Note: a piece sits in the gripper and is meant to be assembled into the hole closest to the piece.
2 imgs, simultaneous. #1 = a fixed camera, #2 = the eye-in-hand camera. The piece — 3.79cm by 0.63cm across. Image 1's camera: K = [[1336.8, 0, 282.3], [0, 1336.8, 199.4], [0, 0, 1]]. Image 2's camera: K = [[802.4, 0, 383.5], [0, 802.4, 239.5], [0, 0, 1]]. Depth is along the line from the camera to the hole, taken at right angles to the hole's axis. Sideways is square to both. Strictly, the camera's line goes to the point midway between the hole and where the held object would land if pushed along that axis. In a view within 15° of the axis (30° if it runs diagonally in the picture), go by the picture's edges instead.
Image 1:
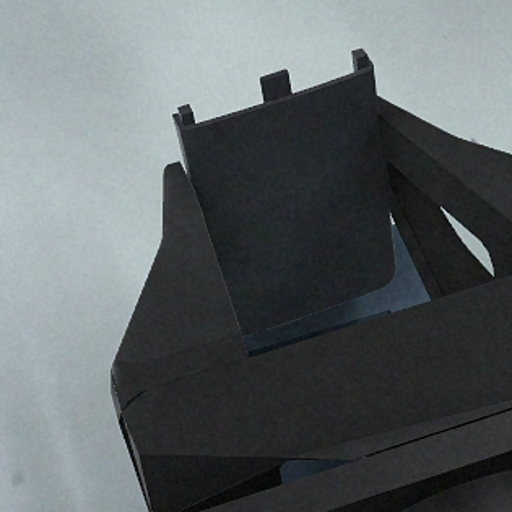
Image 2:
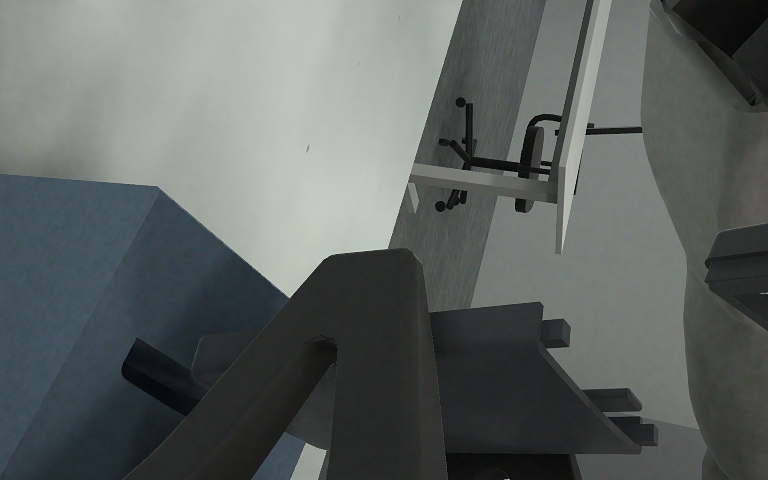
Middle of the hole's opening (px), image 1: [313, 346]
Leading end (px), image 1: [313, 306]
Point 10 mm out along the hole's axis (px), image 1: [314, 322]
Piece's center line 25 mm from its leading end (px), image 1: [297, 220]
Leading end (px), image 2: [261, 402]
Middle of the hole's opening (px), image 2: [203, 402]
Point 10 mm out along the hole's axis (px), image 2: [244, 415]
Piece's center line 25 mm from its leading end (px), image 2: [385, 397]
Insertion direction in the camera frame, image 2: [-0.81, -0.09, 0.58]
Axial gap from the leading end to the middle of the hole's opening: 11.5 mm
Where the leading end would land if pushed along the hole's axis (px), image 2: [213, 388]
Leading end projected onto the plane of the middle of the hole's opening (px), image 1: [311, 334]
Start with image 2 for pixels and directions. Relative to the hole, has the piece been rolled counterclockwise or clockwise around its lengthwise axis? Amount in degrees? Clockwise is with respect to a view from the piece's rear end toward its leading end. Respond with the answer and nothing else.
0 deg
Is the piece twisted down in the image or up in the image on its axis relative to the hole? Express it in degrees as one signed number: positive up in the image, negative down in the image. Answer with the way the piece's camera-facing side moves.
0
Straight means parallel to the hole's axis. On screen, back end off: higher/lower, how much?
Higher, 13°
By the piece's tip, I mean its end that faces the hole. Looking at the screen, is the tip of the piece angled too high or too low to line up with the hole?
Too low
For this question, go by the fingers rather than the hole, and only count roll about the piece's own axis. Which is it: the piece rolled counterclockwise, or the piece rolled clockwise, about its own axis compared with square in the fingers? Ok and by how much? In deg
2 deg counterclockwise
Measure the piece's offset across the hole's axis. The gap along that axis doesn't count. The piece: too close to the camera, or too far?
Too far
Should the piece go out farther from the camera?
No
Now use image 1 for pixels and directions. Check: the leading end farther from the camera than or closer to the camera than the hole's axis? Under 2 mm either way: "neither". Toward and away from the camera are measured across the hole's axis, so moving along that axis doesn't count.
Farther
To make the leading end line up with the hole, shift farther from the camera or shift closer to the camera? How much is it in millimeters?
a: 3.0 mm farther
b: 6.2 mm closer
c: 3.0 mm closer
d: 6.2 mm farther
c
